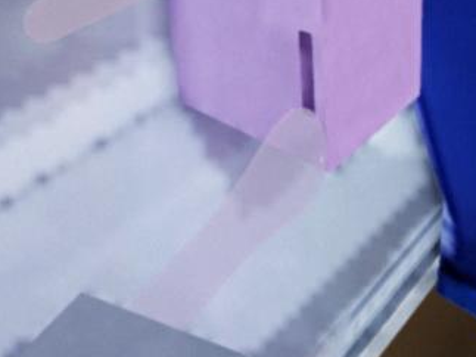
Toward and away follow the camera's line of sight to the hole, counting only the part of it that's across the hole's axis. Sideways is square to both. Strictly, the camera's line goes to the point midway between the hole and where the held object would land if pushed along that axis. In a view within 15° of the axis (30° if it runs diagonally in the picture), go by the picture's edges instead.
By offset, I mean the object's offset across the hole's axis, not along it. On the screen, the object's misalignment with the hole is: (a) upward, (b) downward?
(b) downward
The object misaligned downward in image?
Yes
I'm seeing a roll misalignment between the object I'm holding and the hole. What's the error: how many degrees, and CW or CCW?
18.6° CCW
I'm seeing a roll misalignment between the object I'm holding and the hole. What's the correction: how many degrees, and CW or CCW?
18.6° CW
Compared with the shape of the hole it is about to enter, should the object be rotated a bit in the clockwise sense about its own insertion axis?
Yes
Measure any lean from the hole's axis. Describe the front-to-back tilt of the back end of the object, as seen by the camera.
Leaning toward the camera
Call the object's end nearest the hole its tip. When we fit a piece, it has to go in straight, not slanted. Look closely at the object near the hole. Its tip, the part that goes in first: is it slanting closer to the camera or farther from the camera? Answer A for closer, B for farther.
B
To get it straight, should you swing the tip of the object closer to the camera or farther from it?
closer
